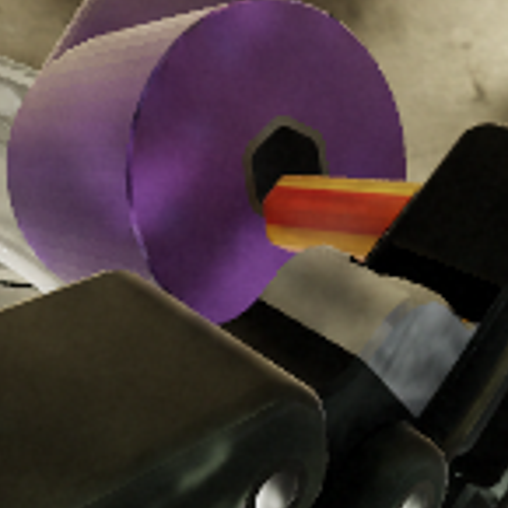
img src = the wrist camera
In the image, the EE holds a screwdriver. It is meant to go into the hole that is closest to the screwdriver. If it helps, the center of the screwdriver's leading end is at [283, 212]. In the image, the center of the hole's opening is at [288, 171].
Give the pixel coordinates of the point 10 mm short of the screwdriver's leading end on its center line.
[336, 217]
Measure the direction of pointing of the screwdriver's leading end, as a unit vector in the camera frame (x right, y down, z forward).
[-0.81, -0.04, 0.58]
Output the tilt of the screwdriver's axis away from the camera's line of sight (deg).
51
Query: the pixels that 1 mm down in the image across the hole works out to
6.3
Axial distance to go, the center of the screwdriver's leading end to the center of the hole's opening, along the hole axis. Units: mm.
2 mm
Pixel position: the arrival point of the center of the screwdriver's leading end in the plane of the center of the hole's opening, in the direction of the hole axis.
[276, 212]
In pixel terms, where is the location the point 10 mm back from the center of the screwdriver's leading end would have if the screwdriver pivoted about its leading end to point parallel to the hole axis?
[325, 216]
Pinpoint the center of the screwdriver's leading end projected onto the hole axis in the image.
[295, 171]
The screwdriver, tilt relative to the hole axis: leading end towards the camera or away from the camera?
towards
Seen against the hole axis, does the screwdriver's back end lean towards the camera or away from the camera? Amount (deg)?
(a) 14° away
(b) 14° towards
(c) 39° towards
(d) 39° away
a
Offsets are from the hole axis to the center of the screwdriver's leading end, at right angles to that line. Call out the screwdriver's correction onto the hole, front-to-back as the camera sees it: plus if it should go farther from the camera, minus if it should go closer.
+2 mm
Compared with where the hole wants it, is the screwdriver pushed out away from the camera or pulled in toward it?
Pulled in
